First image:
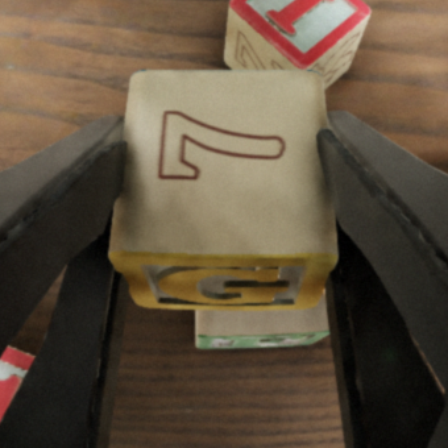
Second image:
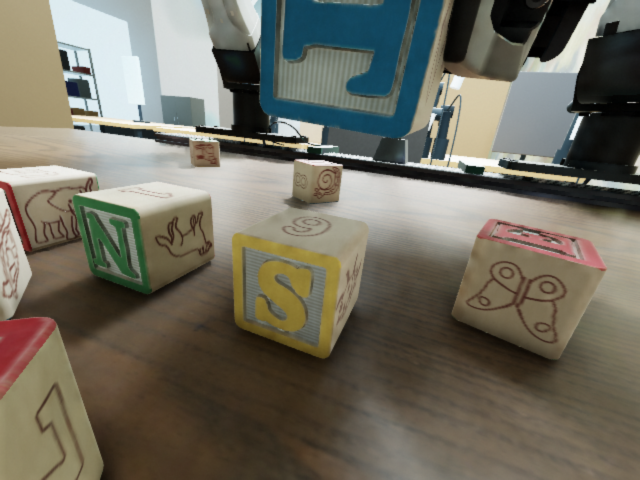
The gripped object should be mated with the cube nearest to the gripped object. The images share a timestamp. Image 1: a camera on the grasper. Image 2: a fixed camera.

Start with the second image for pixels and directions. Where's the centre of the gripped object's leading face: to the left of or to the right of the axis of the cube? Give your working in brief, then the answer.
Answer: Bottom at (352, 123), cube at (308, 226)
Gap along the axis ≈ 27.4 mm
Pushed straight on, it lands at (338, 234)
Its miss has a component of 31.6 px to the right
Scale that way ≈ 3.63 px/mm
Offset = 31.6 / 3.63 = 8.7 mm
Answer: right
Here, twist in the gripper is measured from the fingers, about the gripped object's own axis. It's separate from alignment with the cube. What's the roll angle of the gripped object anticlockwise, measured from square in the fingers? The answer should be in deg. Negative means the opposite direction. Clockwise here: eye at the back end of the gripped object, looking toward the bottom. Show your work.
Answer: Across its bottom, its midline runs from (296, 114) to (417, 135)
Square in the fingers, that would run from (295, 114) to (417, 135)
So it's rolled about 1° clockwise
Answer: -1
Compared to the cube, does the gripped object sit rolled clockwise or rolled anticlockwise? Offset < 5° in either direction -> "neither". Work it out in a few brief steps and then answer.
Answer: Across its bottom, its midline runs from (296, 114) to (417, 135)
Matched to the cube, that would run from (294, 114) to (418, 135)
So it's rolled about 2° clockwise
Answer: neither
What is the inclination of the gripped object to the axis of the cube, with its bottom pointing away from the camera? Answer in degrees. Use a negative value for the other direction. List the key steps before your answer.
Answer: If it were straight, the gripped object would be seen about 91° from end-on
It's seen about 86° from end-on
Its back end leans 91 - 86 = 5° nearer to the camera, so its bottom points further from the camera
Answer: 5
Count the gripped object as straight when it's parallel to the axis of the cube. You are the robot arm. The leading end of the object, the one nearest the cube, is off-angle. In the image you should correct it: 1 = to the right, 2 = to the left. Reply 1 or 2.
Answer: 1
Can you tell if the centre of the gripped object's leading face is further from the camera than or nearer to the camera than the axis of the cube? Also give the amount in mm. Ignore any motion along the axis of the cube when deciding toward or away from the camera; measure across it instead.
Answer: nearer, 4.6 mm
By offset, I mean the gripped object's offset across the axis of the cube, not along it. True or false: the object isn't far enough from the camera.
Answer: True
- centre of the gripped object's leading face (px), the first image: (227, 231)
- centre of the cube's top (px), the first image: (265, 270)
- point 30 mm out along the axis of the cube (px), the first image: (284, 234)
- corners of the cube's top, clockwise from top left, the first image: (198, 208), (323, 205), (335, 331), (199, 337)
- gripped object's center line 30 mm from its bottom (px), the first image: (224, 156)
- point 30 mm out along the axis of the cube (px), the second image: (316, 109)
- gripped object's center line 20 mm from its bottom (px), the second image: (370, 14)
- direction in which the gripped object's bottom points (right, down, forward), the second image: [-0.12, 0.88, 0.47]
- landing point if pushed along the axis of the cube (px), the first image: (220, 264)
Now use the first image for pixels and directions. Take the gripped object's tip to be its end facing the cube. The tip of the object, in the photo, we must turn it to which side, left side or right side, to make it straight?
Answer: left
